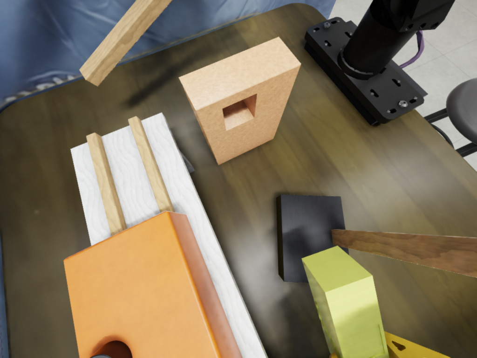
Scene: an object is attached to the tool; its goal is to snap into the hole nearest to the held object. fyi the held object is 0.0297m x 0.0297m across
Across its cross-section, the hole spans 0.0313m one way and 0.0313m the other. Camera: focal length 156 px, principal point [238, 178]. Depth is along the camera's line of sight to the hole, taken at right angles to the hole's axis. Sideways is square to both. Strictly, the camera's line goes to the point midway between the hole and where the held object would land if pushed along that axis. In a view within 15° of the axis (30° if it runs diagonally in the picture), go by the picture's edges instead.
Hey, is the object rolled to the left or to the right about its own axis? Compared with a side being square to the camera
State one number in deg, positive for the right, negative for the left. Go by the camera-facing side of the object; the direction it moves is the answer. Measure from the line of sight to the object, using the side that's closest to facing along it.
25

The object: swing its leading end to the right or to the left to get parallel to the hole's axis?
Left

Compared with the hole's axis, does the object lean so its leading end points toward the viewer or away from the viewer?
Toward

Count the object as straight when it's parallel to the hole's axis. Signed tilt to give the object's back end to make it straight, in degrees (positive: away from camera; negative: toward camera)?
-23°

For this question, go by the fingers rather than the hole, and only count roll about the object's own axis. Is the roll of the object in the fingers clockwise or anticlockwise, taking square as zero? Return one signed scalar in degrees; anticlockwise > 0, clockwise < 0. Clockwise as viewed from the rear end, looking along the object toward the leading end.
6

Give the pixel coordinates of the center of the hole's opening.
[240, 114]

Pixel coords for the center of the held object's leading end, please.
[332, 265]

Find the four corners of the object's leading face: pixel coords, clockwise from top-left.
[301, 258], [337, 245], [372, 275], [324, 292]

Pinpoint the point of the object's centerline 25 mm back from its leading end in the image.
[339, 294]

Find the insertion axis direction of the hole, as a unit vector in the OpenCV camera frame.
[-0.45, -0.86, 0.25]

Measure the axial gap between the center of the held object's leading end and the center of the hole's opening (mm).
137

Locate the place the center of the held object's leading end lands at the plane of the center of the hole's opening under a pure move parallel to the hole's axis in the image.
[240, 114]
